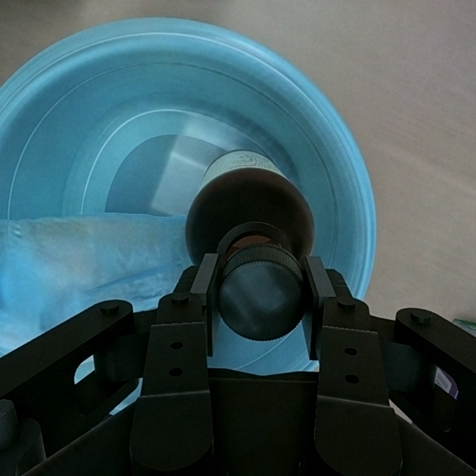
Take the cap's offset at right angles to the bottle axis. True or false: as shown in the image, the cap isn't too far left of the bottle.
True
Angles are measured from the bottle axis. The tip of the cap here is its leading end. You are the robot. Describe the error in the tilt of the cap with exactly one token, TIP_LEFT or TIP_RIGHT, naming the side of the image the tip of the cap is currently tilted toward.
TIP_RIGHT
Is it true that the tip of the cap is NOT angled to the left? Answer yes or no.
yes
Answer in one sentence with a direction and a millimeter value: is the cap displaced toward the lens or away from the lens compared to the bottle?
It is displaced 1.8 mm away from the lens.
